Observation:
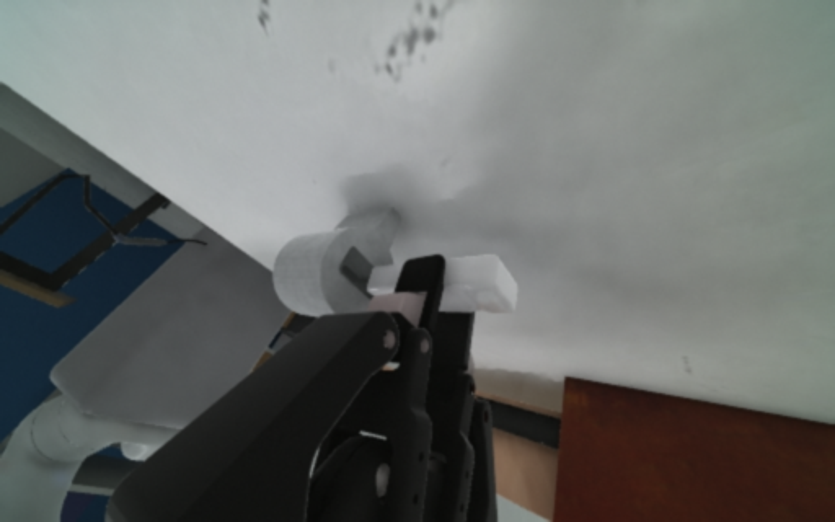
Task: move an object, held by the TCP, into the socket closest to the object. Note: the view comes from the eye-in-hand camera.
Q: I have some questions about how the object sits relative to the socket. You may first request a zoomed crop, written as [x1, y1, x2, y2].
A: [300, 110, 600, 410]
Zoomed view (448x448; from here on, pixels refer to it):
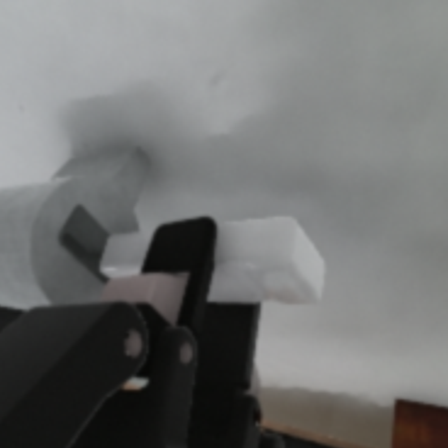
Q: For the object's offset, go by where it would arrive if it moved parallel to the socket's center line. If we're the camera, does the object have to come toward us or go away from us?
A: toward us
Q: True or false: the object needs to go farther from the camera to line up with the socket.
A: False
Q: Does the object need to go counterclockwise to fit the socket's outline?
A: No
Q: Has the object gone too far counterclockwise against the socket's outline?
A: Yes
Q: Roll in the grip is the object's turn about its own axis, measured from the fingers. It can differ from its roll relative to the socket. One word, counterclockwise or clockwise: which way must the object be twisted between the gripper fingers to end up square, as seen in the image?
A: clockwise
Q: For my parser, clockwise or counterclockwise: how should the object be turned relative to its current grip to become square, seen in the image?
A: clockwise
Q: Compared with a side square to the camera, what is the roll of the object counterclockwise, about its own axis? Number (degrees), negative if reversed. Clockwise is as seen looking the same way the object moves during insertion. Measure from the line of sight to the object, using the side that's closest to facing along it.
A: -26
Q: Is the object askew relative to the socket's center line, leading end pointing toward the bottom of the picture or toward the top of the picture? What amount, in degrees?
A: 4° down
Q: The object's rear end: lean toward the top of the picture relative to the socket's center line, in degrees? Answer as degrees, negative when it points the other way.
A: 4
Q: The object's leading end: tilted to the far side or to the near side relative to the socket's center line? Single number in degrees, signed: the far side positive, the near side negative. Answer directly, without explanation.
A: 0
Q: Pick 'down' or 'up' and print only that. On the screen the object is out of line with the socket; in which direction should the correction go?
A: up
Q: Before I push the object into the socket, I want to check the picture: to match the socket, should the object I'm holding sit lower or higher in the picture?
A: higher
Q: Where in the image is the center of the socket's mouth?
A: (94, 246)
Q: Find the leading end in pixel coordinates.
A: (126, 268)
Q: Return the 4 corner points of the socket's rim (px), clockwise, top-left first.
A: (78, 201), (127, 253), (109, 288), (54, 238)
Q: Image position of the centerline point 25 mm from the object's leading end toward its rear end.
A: (179, 266)
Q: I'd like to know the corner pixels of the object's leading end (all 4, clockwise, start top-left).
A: (107, 233), (153, 267), (144, 300), (94, 269)
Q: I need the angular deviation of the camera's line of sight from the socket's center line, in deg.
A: 42
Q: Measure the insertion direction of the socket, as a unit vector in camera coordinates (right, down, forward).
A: [-0.80, 0.02, 0.60]
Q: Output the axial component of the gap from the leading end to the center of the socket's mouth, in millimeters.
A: 3.3
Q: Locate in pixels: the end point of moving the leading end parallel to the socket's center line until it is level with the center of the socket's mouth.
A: (120, 268)
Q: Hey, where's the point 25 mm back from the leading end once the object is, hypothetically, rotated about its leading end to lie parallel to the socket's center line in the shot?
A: (178, 271)
